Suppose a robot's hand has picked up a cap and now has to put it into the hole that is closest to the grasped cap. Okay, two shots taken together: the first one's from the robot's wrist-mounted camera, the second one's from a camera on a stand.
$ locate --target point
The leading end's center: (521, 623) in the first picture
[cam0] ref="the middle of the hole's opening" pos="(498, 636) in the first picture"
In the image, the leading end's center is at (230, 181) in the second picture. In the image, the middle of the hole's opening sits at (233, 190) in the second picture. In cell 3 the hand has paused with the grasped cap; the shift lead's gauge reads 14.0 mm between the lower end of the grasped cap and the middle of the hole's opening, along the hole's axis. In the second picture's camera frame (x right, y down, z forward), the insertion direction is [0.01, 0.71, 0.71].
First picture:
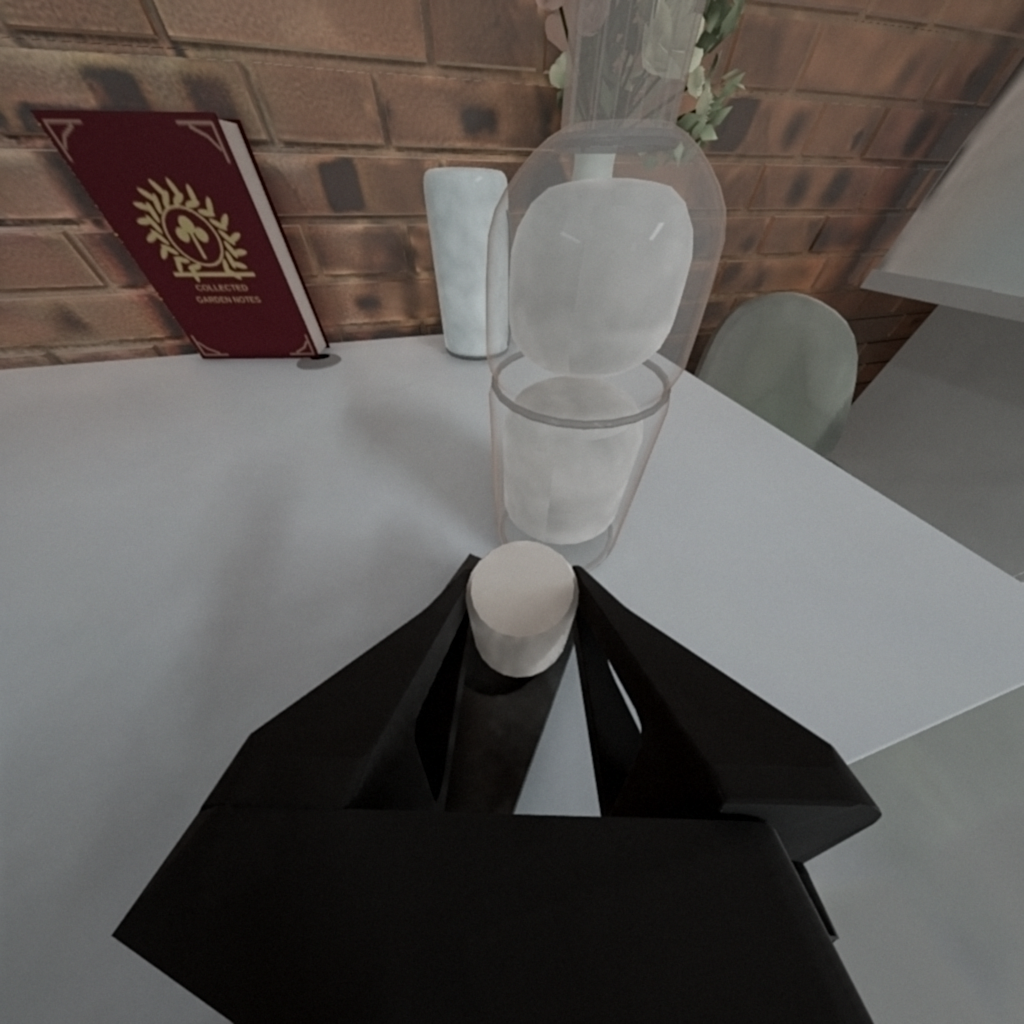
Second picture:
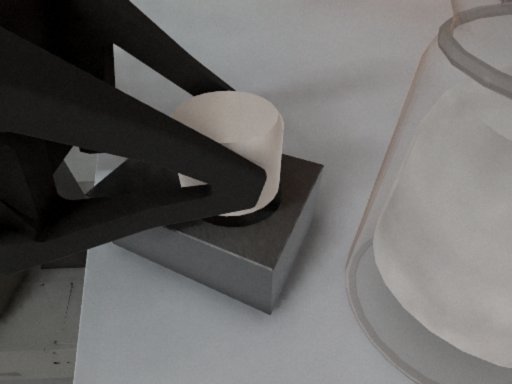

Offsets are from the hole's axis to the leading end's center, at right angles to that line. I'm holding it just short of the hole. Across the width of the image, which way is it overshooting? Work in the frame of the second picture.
To the left.
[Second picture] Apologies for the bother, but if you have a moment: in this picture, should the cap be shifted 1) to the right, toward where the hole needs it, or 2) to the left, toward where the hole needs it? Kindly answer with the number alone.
1
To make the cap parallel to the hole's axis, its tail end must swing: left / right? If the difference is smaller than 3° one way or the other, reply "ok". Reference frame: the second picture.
ok
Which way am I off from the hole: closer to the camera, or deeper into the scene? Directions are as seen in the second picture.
Closer to the camera.
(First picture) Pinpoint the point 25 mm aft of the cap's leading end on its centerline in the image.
(522, 590)
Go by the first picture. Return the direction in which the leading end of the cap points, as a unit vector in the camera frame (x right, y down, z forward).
[0.01, 0.69, 0.73]
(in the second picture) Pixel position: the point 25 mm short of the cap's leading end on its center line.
(224, 124)
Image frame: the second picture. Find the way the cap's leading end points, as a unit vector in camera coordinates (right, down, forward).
[0.01, 0.72, 0.70]
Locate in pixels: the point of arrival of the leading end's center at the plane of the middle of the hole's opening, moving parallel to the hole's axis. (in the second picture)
(232, 205)
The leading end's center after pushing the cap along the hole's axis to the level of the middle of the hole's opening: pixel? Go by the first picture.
(520, 637)
